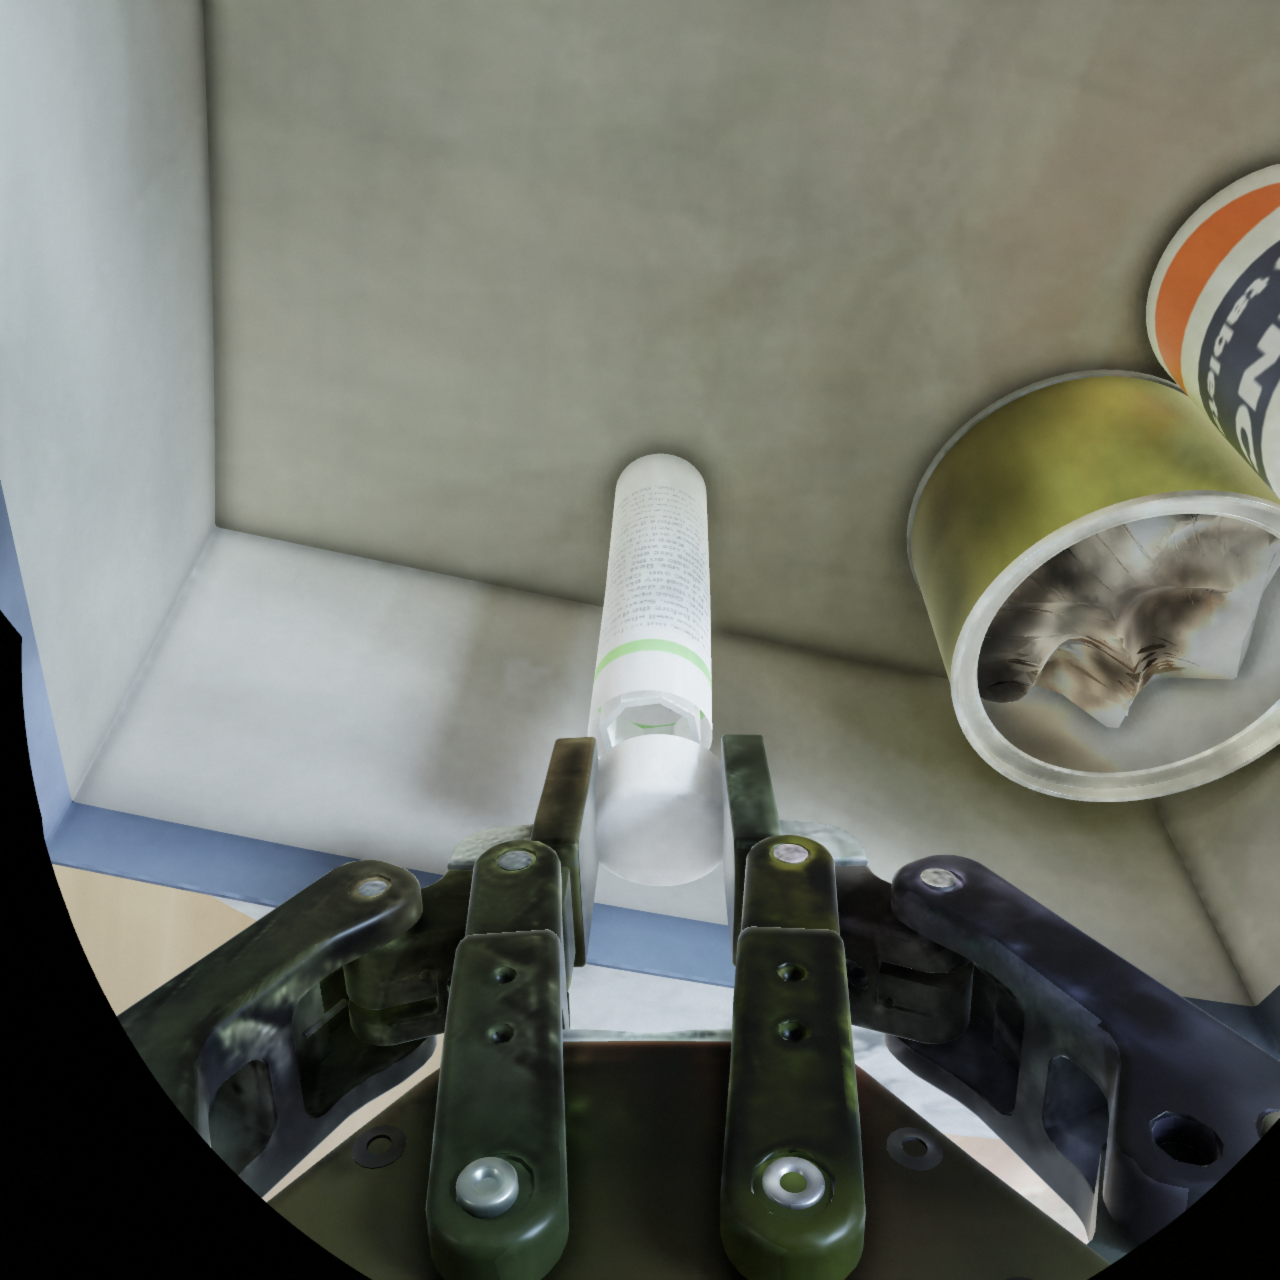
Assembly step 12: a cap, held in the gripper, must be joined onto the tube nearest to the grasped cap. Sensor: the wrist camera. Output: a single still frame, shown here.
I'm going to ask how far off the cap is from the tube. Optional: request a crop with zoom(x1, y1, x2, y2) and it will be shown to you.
zoom(510, 620, 750, 860)
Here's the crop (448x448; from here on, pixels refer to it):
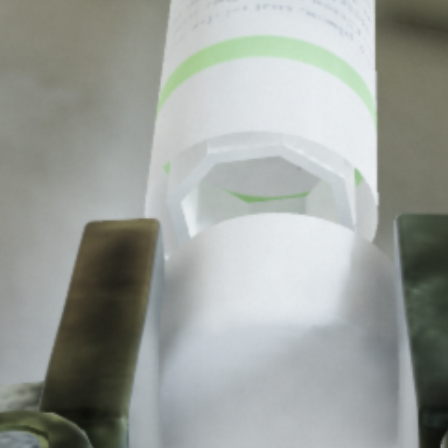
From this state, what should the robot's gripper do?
Tilt the cap's rear end 5° away from the camera, pivoting on its leading end. Move the cap 2.3 mm left and 1.8 mm away from the camera. Then guide it straight on.
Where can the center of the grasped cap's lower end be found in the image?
[281, 311]
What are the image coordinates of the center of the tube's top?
[261, 216]
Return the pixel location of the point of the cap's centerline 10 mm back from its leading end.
[278, 381]
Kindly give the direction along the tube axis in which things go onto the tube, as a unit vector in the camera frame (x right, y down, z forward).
[0.03, -0.60, 0.80]
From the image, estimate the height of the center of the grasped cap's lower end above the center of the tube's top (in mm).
15.3
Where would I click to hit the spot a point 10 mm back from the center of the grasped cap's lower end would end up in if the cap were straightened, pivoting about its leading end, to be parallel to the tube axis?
[279, 387]
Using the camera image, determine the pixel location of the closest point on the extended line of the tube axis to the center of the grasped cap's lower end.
[257, 323]
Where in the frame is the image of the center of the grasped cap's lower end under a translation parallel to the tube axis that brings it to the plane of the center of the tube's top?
[283, 204]
